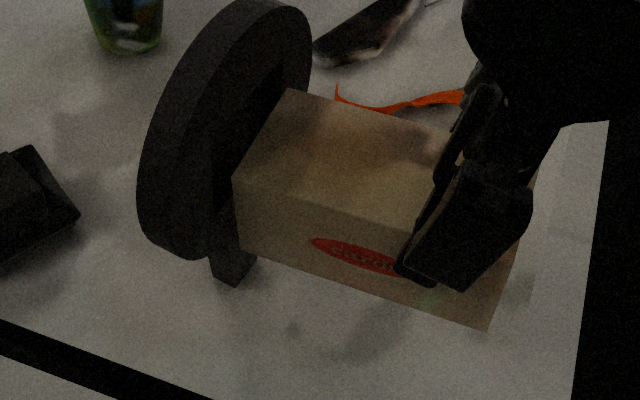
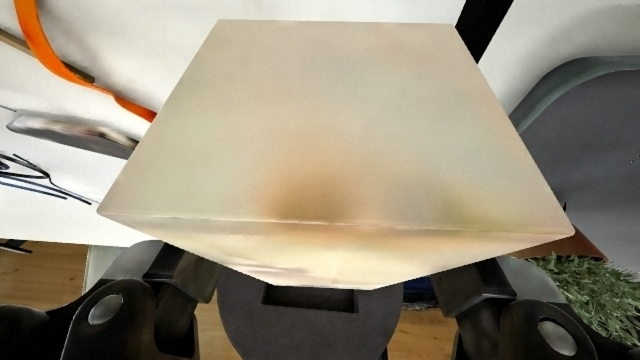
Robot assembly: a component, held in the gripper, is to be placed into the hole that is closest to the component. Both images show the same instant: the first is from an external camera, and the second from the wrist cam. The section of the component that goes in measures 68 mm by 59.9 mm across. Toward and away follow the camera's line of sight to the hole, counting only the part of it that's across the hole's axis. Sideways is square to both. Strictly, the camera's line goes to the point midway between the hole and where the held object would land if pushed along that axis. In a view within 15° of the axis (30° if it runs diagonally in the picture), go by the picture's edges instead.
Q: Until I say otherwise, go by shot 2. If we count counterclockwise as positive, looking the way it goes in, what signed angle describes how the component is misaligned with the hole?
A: 2°
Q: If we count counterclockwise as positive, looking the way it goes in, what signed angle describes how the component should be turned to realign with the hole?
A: -2°
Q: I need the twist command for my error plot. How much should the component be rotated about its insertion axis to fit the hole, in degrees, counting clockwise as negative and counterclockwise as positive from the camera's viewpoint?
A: -2°
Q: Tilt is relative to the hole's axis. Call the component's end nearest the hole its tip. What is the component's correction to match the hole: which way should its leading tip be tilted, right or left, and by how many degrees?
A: Left, 5 degrees
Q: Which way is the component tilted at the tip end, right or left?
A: Right
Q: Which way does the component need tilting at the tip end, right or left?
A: Left
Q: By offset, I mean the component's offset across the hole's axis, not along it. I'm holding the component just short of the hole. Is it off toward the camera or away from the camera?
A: It's off away from the camera.
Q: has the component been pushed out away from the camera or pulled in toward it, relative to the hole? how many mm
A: pushed out away from the camera, 13.2 mm
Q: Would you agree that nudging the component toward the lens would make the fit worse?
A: No
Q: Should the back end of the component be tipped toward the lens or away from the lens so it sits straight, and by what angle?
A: Away from the lens, 6°
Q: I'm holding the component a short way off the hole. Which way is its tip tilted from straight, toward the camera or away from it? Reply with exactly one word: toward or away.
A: away
